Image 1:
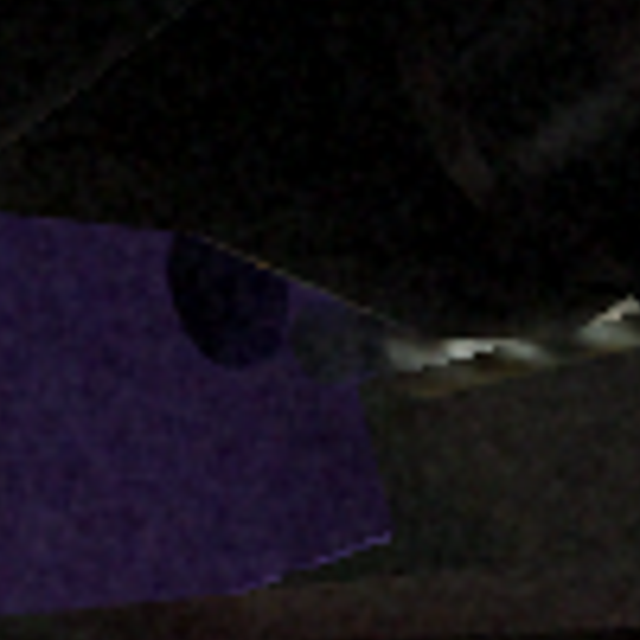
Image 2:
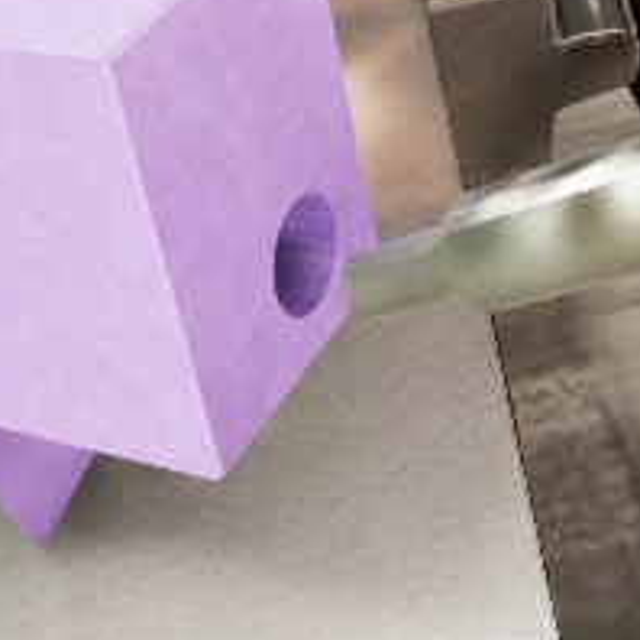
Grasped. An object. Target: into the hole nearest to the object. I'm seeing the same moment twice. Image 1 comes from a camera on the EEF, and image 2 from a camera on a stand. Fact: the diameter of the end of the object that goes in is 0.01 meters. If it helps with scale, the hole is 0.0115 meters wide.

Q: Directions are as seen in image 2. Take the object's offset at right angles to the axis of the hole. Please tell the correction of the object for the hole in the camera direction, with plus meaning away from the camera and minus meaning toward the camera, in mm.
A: +5.0 mm
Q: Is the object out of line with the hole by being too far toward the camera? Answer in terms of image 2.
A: Yes
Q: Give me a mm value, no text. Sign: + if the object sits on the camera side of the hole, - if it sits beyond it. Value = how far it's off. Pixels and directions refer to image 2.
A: 5.0
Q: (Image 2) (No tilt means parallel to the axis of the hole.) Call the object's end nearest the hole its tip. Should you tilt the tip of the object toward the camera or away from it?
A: toward
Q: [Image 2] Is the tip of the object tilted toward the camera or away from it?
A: away
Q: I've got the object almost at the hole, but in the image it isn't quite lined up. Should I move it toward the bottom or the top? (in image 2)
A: top
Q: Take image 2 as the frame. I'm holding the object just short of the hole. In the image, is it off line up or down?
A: down
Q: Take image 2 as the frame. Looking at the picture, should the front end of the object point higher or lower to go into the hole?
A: higher
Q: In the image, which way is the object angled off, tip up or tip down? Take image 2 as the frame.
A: Tip down
